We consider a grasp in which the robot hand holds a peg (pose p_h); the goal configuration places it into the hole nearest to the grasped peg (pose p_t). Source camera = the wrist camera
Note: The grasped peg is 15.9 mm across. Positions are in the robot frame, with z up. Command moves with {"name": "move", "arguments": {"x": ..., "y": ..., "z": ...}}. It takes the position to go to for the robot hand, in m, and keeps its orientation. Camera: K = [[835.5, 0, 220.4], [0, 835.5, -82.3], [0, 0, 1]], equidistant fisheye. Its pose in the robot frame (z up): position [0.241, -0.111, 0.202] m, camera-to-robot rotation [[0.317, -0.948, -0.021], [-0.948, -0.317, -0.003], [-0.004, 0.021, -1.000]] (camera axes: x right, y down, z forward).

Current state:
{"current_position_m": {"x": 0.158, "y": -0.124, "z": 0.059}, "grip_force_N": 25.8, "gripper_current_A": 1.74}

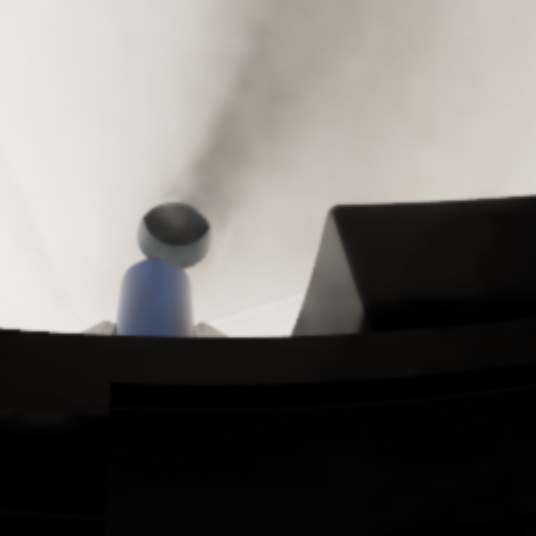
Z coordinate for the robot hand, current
0.059
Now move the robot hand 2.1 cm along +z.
{"name": "move", "arguments": {"x": 0.158, "y": -0.124, "z": 0.080}}
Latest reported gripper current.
1.74 A
